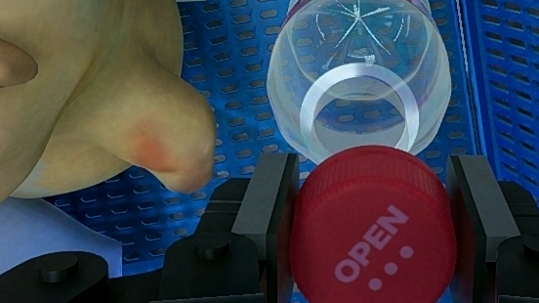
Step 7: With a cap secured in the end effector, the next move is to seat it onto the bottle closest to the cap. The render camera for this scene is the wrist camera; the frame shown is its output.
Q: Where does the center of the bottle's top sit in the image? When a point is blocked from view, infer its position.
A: [359, 121]

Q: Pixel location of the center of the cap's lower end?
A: [372, 219]

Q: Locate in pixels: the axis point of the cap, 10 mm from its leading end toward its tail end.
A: [373, 244]

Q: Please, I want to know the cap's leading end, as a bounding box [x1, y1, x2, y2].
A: [293, 144, 451, 291]

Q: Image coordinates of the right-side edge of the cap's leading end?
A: [451, 217]

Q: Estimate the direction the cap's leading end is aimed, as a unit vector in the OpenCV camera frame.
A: [-0.03, -0.24, 0.97]

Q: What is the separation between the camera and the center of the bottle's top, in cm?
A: 22.7 cm

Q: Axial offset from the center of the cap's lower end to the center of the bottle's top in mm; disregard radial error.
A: 73.0 mm

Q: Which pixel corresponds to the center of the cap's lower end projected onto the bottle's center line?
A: [359, 246]

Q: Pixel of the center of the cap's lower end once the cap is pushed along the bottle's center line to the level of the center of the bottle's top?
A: [368, 102]

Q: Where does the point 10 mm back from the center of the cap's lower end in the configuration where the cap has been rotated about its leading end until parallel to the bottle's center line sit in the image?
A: [373, 244]

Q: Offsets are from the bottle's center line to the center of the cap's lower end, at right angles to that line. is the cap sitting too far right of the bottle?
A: yes

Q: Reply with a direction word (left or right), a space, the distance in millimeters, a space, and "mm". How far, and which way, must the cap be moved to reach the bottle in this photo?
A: left 2.4 mm

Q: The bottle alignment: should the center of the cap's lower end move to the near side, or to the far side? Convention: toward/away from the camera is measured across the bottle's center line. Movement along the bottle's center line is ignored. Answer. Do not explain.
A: Far side

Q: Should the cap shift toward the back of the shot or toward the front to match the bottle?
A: Toward the back
